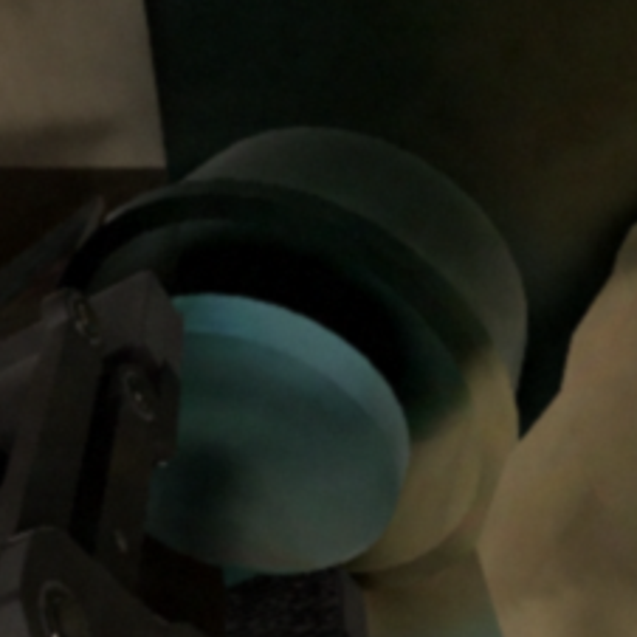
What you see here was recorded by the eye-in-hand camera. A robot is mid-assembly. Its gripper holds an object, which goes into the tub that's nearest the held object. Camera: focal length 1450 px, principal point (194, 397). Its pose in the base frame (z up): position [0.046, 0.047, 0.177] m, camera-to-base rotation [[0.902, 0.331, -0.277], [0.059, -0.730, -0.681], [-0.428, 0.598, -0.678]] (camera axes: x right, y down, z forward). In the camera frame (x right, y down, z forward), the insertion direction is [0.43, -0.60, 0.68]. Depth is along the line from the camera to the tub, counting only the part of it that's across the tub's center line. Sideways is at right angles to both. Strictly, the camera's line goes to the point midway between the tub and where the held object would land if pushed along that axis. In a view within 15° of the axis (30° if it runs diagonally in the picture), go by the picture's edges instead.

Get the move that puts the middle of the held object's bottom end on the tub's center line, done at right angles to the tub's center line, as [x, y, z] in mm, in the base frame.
[-2.0, -11.0, 0.0]

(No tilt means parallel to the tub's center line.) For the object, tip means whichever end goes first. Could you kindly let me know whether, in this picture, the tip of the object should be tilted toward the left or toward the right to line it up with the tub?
The tip should be tilted toward the right.

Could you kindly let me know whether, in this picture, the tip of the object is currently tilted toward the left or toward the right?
The tip is tilted toward the left.

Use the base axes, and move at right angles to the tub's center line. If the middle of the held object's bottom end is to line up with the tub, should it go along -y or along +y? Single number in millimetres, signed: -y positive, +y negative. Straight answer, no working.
11

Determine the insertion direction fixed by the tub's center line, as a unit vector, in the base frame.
[0.00, 0.00, -1.00]

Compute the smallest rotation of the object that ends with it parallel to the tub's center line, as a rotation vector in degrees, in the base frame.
[-3, -8, 0]

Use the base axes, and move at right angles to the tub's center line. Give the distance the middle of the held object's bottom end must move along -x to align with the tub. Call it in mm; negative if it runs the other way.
2

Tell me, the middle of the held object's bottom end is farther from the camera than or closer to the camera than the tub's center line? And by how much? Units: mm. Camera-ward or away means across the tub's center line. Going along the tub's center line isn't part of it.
Closer, 11 mm

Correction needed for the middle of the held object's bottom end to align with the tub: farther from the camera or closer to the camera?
Farther
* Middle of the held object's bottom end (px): (250, 413)
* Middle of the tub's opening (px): (267, 409)
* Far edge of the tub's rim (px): (191, 523)
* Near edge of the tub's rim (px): (362, 266)
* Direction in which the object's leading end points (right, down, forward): [0.30, -0.68, 0.67]
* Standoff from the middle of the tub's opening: 13 mm
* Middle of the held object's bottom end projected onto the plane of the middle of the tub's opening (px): (287, 356)
